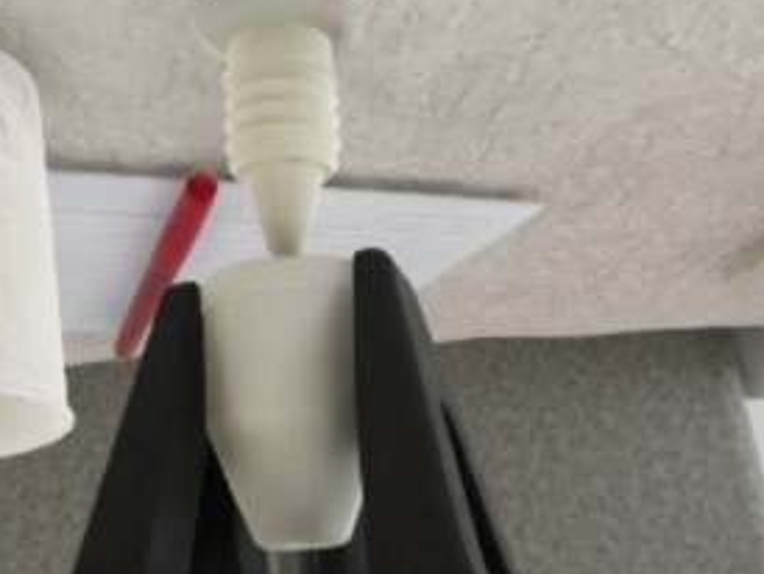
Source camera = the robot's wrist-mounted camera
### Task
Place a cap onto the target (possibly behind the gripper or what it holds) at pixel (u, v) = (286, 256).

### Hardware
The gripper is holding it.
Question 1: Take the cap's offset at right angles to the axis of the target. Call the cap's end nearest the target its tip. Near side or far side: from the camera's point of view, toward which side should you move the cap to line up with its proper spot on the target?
Far side
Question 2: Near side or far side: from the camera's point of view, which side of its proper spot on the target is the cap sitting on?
Near side
